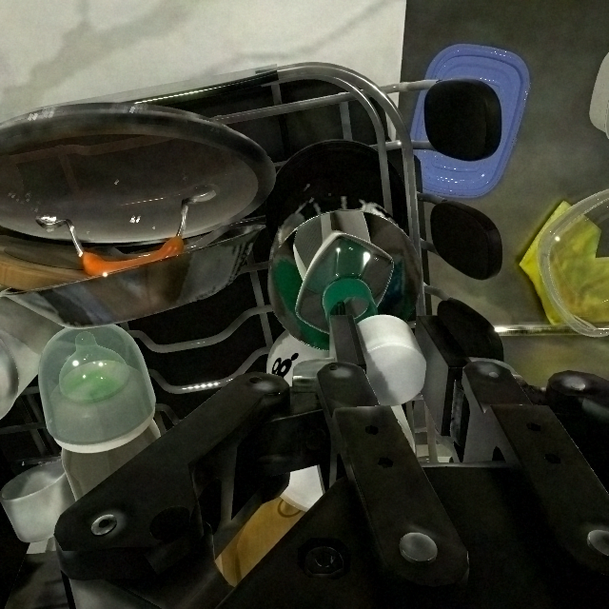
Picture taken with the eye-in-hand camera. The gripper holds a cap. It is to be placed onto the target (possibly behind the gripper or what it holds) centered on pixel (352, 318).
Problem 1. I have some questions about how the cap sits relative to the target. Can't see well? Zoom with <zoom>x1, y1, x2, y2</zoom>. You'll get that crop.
<zoom>270, 220, 470, 420</zoom>
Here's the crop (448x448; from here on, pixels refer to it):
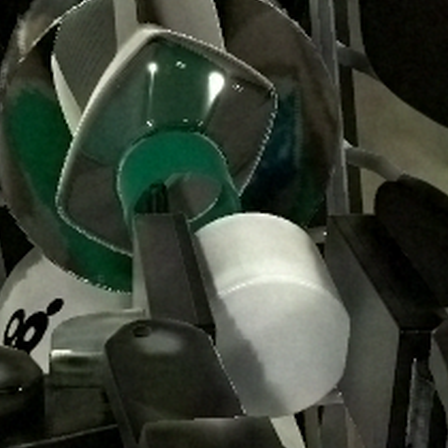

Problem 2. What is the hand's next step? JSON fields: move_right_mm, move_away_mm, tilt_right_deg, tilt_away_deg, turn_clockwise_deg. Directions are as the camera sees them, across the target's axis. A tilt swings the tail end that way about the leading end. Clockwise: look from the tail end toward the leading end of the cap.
{"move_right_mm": -6.3, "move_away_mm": 4.0, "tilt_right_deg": 0, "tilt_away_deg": -1, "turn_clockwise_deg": 0}

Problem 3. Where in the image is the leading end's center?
(245, 282)

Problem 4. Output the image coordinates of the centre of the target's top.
(184, 220)

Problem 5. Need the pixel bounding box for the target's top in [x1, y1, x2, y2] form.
[126, 167, 242, 270]

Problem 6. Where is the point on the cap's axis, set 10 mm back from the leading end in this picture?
(257, 319)

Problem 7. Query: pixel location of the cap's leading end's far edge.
(263, 345)

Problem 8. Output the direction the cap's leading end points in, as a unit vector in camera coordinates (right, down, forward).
[-0.05, -0.44, 0.89]

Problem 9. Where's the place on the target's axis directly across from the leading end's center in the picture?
(211, 316)

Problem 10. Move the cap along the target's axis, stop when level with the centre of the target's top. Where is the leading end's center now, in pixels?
(213, 190)
